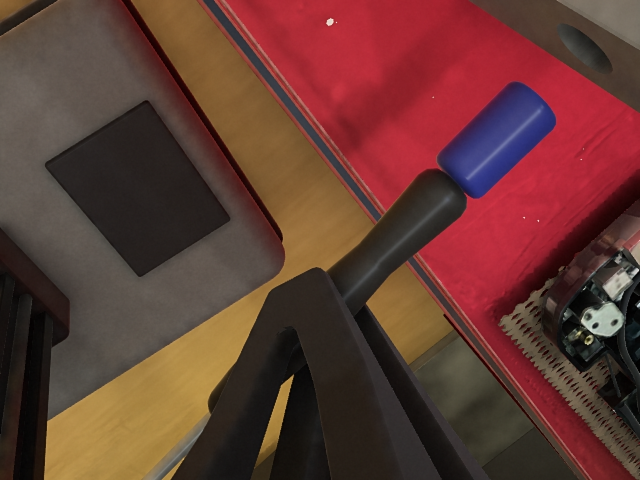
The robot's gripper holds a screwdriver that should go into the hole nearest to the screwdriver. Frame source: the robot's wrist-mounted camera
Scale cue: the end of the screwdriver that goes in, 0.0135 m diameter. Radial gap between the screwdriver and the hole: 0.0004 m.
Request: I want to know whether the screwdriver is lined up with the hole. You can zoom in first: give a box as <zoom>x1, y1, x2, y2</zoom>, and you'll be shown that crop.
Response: <zoom>350, 0, 640, 290</zoom>
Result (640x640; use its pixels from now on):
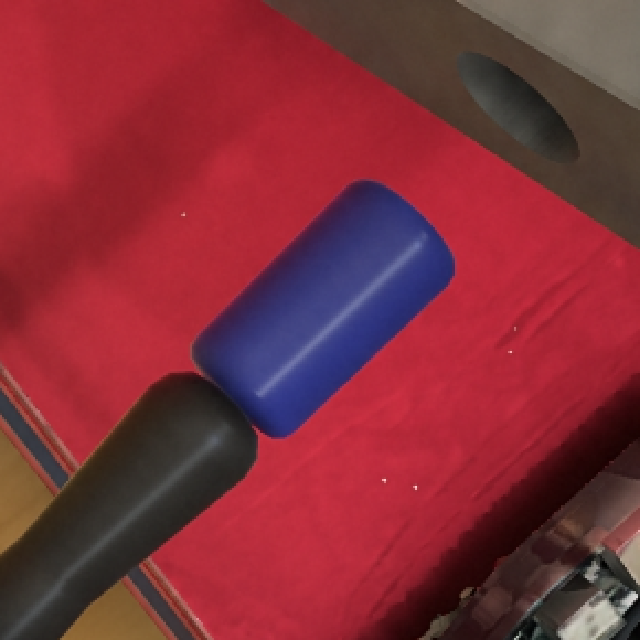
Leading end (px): (411, 220)
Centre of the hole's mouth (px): (516, 108)
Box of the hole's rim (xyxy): [456, 51, 579, 164]
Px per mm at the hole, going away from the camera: 3.6
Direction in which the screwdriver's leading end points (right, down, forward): [0.69, -0.71, -0.14]
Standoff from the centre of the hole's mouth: 12.6 mm
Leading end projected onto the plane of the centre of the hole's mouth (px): (509, 119)
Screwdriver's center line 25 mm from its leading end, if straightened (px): (223, 413)
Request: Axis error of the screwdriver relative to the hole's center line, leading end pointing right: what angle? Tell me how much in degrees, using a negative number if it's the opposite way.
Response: +1
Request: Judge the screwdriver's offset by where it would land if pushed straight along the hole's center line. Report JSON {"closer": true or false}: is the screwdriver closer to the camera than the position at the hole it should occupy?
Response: {"closer": false}
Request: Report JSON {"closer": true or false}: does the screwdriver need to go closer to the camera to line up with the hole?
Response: {"closer": true}
